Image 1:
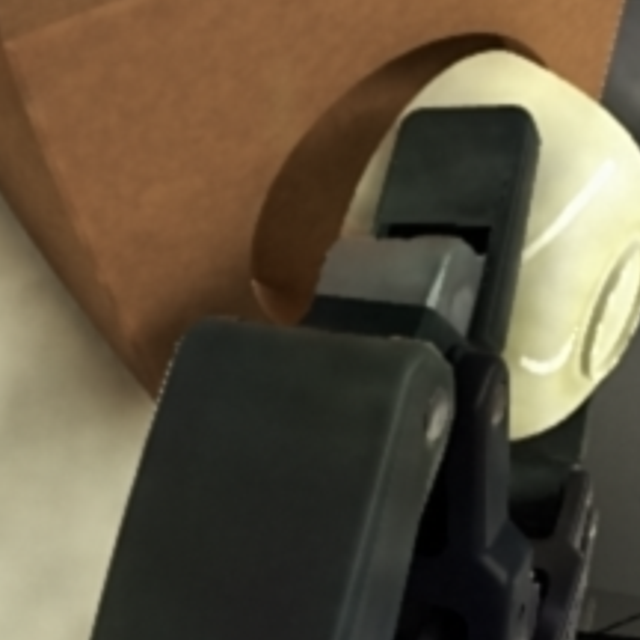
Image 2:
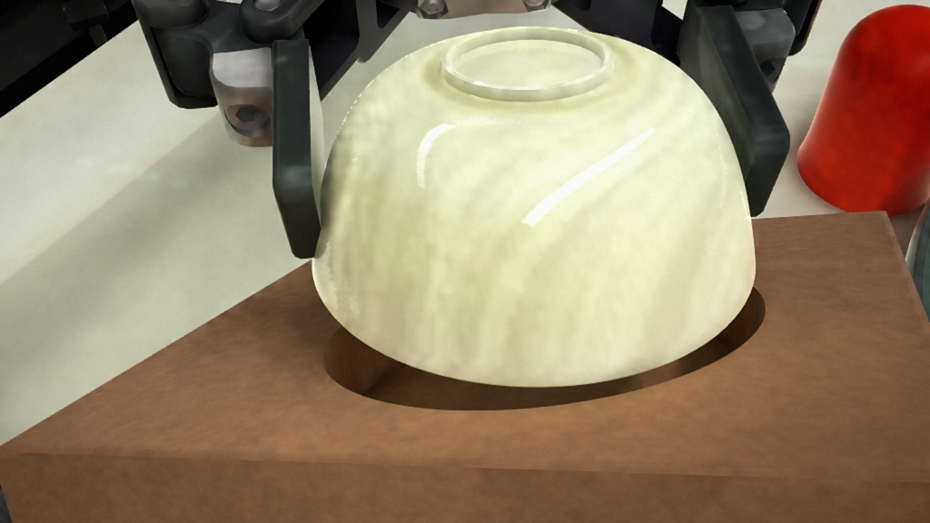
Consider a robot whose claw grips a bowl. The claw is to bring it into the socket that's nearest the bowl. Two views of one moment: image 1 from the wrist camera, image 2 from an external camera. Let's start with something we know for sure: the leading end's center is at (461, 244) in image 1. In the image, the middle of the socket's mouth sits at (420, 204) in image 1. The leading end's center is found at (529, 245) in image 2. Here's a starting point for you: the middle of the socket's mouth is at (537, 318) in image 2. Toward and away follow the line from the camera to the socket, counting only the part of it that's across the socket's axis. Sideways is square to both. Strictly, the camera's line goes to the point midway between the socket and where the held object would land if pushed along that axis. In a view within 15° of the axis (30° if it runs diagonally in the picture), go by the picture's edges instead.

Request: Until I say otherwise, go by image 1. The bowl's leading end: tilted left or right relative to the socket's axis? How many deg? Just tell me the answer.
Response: Left, 20 degrees
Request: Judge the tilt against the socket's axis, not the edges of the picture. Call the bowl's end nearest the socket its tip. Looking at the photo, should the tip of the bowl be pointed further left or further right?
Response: It should be pointed further right.
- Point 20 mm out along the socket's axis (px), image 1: (476, 262)
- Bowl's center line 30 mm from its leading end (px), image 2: (527, 99)
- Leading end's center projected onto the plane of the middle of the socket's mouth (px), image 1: (421, 202)
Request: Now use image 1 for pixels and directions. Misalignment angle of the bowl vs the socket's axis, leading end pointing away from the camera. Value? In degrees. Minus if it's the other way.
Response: 1
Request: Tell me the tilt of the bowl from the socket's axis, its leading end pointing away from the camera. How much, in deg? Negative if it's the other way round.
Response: 1
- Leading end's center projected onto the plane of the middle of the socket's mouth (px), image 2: (539, 318)
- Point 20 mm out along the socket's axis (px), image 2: (523, 218)
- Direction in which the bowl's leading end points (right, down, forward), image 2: [0.05, 0.82, 0.56]
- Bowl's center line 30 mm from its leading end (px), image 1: (588, 297)
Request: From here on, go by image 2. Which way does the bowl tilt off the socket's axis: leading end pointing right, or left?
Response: Left
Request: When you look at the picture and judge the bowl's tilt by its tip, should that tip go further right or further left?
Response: The tip should go further right.
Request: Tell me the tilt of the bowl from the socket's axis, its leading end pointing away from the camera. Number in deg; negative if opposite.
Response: 19
